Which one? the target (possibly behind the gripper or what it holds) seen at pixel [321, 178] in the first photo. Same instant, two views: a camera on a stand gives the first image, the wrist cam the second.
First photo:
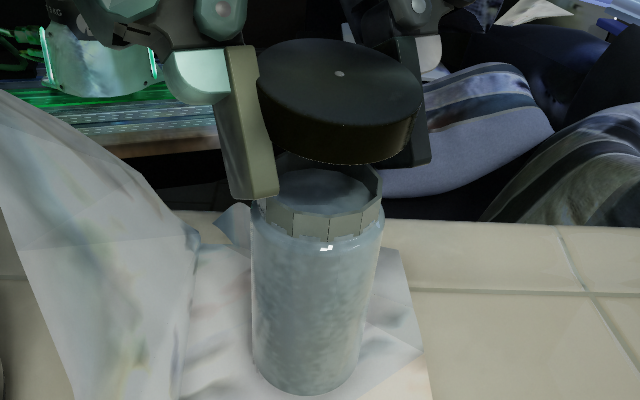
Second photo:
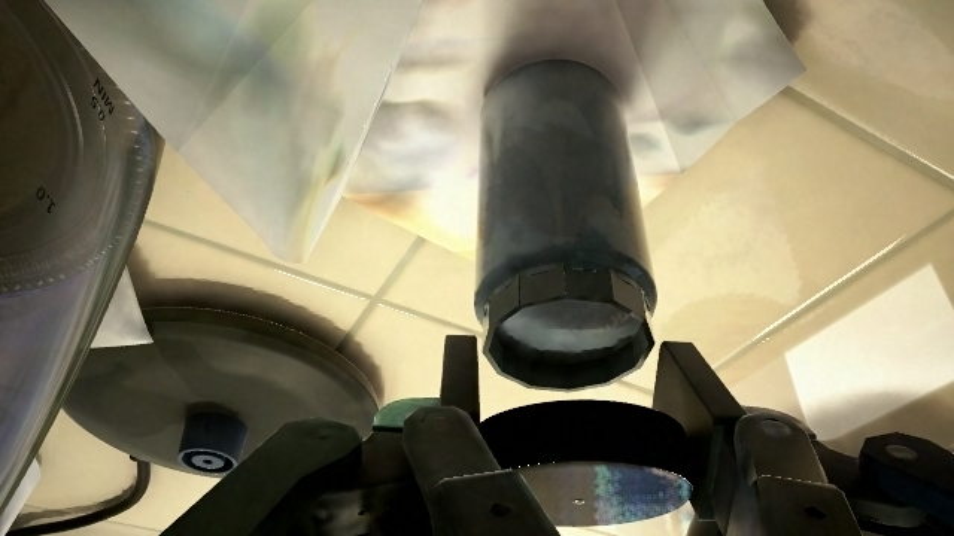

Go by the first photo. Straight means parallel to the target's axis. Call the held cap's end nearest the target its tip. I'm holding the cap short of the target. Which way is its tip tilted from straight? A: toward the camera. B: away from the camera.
B
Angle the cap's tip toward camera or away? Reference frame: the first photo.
toward
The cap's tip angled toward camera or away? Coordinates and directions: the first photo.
away
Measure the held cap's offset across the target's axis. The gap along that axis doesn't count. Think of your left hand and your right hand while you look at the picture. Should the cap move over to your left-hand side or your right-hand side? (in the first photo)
It should move over to the left-hand side.
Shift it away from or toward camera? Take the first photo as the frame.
Away
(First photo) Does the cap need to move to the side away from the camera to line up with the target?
Yes
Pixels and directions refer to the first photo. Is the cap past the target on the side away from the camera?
No
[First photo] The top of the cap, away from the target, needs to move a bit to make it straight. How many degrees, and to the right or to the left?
5° to the left
